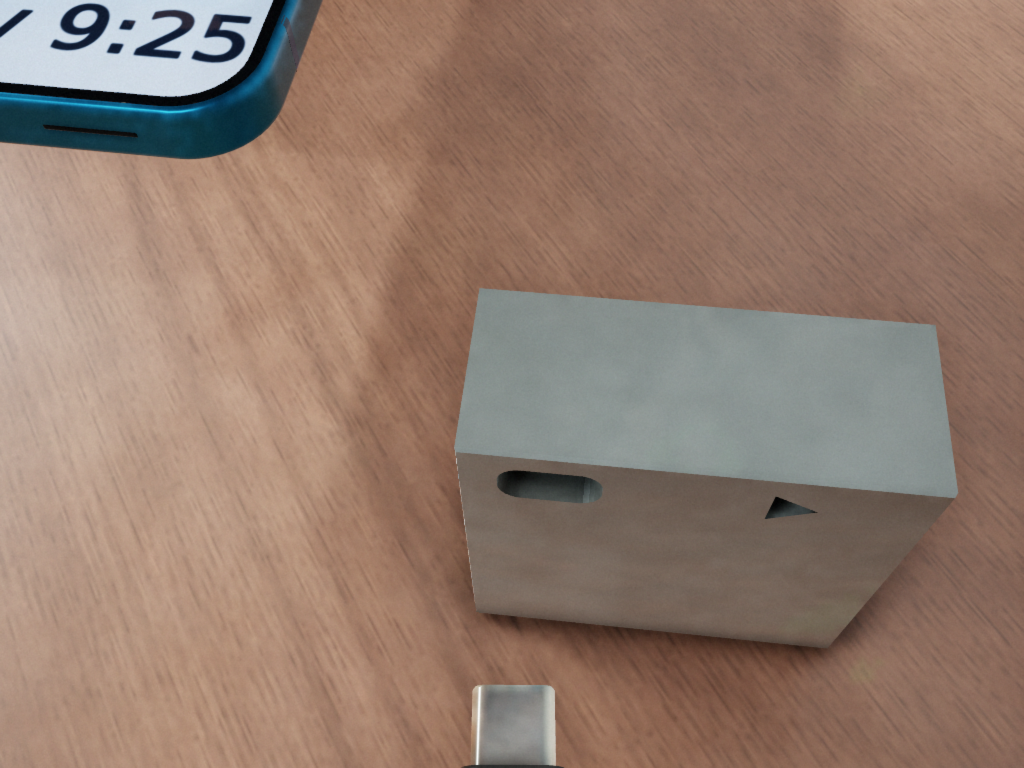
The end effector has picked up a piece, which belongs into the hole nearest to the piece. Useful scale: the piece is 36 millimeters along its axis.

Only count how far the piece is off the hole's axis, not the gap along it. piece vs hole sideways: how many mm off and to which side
1.6 mm, left
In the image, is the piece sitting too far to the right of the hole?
No
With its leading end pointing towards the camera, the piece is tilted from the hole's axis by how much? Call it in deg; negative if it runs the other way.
-1
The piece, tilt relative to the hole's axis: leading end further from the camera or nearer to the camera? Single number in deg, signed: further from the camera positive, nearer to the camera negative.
1
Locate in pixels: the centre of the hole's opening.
(549, 487)
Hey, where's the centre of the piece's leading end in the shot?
(513, 687)
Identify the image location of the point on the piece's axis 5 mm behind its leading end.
(513, 738)
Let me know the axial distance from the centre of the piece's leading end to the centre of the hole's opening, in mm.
22.7 mm
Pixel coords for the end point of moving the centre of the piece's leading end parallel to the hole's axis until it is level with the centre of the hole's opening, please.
(535, 485)
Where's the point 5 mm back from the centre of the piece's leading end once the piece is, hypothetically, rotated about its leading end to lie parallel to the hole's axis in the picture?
(508, 738)
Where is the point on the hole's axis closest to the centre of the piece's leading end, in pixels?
(529, 689)
